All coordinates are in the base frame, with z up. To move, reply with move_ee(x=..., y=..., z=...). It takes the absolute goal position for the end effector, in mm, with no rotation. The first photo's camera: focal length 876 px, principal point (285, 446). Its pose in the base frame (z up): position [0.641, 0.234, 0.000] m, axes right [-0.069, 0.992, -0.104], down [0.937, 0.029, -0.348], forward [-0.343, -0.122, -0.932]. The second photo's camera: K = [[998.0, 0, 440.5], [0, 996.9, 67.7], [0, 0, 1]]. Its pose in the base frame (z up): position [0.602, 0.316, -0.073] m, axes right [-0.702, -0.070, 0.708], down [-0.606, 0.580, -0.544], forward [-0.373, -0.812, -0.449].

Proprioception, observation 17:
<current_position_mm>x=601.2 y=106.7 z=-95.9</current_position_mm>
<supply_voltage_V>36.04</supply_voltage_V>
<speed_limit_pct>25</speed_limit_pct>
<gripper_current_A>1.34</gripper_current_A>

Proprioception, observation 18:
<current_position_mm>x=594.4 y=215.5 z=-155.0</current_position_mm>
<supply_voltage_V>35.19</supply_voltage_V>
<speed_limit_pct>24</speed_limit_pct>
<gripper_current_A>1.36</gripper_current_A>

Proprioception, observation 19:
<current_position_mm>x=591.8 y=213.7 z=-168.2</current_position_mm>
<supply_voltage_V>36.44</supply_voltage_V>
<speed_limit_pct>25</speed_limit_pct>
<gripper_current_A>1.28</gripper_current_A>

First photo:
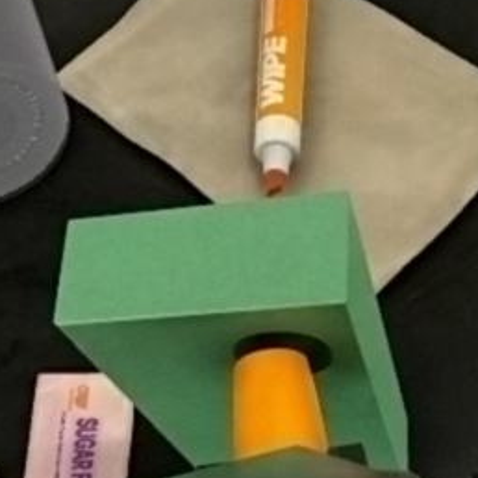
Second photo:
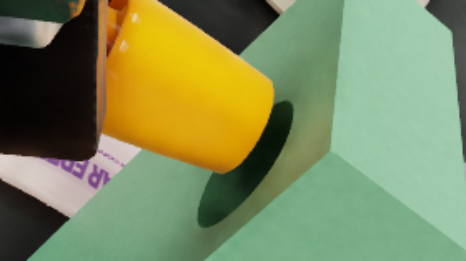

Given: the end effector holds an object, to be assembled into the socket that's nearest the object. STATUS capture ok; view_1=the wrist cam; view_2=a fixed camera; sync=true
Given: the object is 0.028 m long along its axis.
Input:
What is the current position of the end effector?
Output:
x=591.8 y=213.7 z=-168.2
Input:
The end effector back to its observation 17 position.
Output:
move_ee(x=601.2, y=106.7, z=-95.9)
